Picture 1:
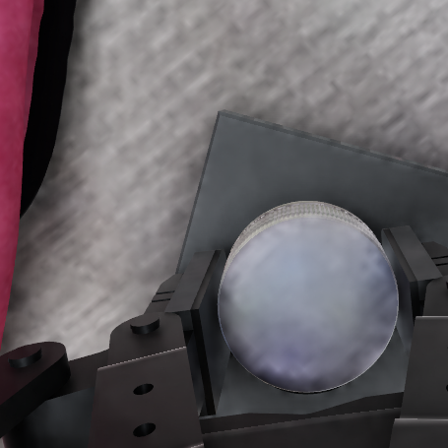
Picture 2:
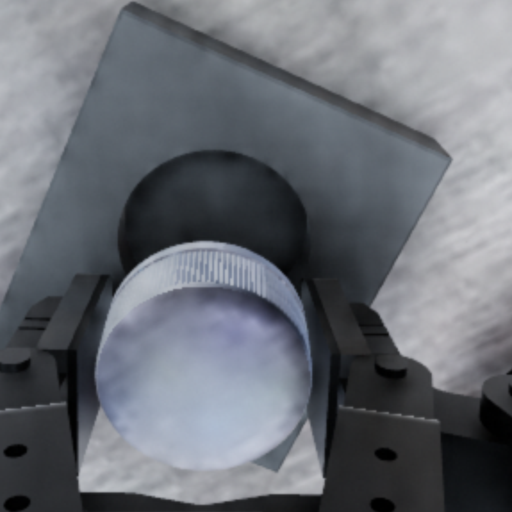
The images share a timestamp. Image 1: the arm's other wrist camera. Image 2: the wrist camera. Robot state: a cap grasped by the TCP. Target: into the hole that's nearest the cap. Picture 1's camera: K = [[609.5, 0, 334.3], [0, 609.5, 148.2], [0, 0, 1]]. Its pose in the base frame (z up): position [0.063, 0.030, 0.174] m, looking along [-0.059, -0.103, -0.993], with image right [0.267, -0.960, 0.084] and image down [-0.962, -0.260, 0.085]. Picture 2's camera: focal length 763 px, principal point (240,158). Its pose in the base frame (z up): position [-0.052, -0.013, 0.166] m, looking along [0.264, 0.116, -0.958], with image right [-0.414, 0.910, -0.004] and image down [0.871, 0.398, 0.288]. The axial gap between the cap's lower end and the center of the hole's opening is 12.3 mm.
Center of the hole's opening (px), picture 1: (309,320)
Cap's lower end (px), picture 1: (307,282)
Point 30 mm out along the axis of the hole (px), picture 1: (315,370)
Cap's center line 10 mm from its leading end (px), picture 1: (308,294)
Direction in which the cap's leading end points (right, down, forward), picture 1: [-0.07, -0.07, 0.99]
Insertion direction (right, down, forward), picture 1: [-0.08, -0.08, 0.99]
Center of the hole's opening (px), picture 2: (214,242)
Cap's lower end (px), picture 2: (207,332)
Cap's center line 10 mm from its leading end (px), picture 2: (205,359)
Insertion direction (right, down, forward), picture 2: [0.00, -0.29, 0.96]
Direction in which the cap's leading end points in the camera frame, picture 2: [-0.01, -0.30, 0.95]
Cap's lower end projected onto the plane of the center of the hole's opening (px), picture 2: (209,303)
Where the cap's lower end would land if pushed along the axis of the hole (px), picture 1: (305,267)

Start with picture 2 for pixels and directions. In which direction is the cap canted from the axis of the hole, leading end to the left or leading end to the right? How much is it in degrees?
1° left

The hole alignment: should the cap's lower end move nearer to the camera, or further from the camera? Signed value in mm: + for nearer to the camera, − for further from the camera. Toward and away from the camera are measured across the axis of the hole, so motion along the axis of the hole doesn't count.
14.2
